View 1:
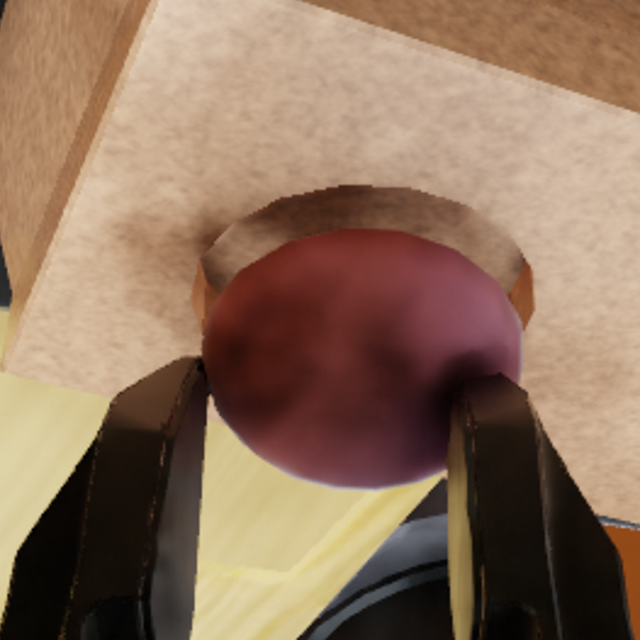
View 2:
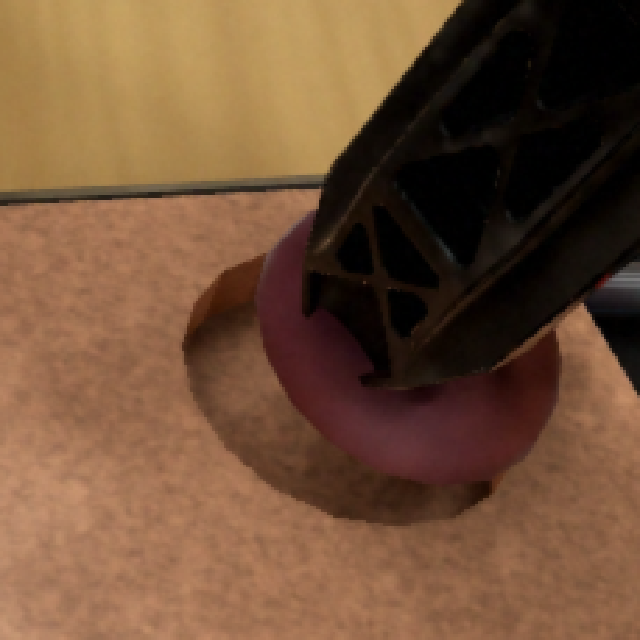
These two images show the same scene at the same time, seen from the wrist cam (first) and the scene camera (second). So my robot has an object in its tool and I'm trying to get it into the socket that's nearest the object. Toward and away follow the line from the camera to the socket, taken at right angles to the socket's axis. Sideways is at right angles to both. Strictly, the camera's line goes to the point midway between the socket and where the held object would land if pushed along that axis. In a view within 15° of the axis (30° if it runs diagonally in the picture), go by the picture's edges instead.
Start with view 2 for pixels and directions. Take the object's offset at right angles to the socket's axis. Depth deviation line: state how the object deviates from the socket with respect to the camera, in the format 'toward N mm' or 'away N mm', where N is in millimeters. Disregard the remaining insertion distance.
toward 1 mm

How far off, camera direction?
1 mm too close to the camera.

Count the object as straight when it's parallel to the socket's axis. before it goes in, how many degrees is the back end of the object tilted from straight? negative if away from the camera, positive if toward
+3°

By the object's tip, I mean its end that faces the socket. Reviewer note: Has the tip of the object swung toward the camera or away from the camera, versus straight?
The tip has swung 3° away from the camera.

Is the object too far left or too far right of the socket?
right

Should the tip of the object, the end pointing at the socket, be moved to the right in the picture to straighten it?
Yes

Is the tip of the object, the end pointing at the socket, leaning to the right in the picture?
No

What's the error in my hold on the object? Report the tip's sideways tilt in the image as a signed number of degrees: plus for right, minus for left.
-9°
